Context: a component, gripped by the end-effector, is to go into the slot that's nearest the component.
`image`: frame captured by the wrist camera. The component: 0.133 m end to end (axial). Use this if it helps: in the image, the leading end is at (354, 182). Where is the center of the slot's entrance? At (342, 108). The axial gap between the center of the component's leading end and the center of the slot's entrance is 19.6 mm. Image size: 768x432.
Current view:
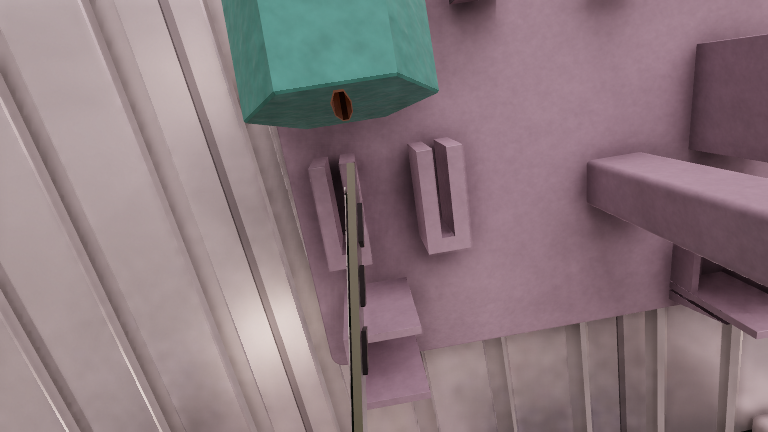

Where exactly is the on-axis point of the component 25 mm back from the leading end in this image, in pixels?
(357, 287)

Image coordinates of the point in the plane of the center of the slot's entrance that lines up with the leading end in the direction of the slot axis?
(340, 101)

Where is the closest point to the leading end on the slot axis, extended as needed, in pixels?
(355, 183)

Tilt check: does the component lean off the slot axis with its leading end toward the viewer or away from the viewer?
Away

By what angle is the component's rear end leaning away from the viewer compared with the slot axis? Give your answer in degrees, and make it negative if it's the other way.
-13.3

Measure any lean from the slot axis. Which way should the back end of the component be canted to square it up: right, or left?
It should be canted right.

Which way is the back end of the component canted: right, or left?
It's canted left.

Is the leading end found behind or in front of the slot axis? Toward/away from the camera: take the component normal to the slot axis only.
In front

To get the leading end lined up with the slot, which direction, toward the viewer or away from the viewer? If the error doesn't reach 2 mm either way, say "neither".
Away
